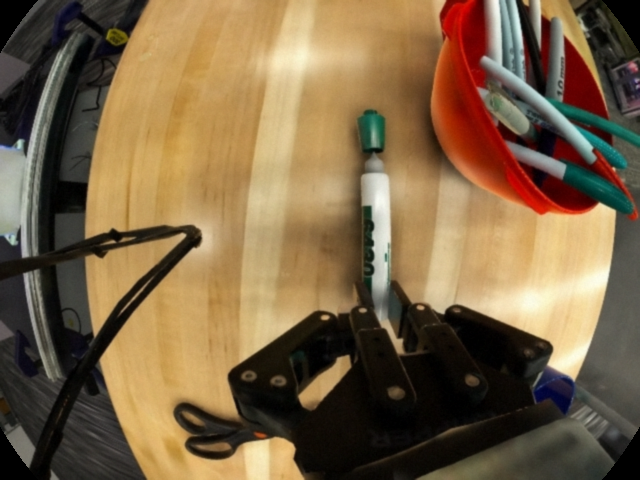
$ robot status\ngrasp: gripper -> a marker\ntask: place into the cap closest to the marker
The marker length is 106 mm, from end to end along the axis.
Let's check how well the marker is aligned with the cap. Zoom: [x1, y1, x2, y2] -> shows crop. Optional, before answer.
[320, 140, 420, 240]
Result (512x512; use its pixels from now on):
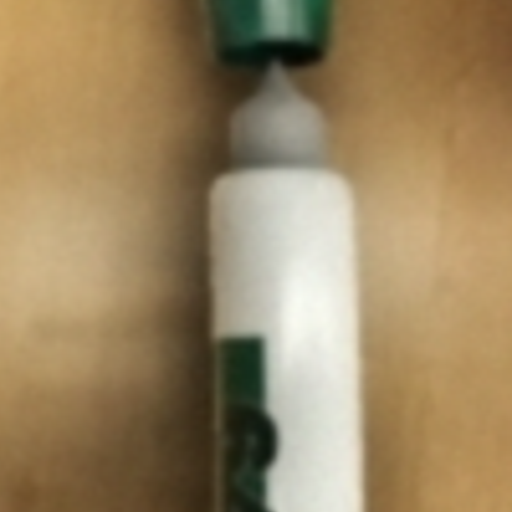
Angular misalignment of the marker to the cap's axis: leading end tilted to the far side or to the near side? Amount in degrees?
far side, 1°
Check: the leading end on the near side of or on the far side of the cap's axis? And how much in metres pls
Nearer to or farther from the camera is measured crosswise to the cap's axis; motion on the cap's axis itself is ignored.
Can't tell exactly from this view: probably between 0.006 m to the near side and 0.006 m to the far side. I'd look again from closer, or from another side.
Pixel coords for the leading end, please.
(275, 61)
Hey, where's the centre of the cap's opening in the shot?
(270, 56)
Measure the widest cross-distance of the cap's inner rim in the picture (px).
112 px
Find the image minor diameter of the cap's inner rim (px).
28 px
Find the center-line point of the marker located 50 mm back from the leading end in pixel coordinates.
(288, 467)
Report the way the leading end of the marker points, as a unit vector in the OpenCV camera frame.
[-0.02, -1.00, -0.07]
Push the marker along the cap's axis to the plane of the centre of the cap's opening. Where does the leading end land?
(274, 51)
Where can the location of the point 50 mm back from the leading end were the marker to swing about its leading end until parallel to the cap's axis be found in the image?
(288, 466)
